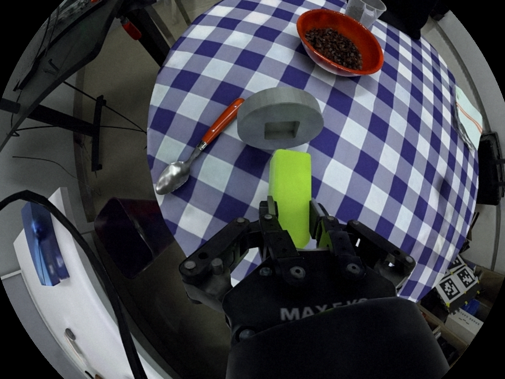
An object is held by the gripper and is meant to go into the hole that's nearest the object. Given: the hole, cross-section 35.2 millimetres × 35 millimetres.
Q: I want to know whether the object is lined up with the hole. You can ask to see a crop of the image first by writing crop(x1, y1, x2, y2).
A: crop(200, 100, 360, 260)
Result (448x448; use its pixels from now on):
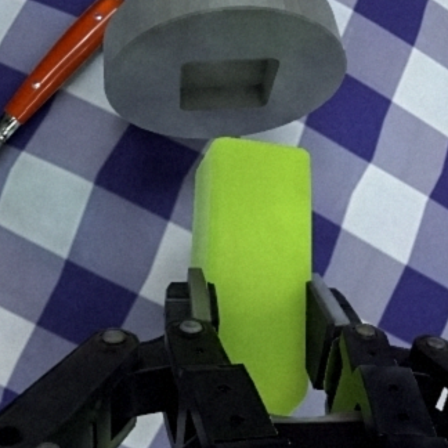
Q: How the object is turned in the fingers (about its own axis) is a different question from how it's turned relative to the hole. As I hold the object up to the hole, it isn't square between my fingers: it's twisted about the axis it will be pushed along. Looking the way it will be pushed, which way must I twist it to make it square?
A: Counterclockwise
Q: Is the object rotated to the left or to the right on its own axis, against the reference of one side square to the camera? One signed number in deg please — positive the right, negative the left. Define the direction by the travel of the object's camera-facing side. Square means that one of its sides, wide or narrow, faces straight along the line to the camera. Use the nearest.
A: 17
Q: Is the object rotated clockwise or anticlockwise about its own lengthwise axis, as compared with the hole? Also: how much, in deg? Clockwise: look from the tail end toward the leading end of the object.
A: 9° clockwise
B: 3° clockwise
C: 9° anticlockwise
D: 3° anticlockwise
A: A
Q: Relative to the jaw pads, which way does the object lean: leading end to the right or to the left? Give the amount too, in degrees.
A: right, 1°
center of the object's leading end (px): (250, 157)
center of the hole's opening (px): (227, 86)
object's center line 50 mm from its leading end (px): (246, 301)
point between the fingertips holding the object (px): (249, 295)
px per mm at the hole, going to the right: 2.7
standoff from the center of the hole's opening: 30 mm
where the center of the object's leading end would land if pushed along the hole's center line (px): (239, 85)
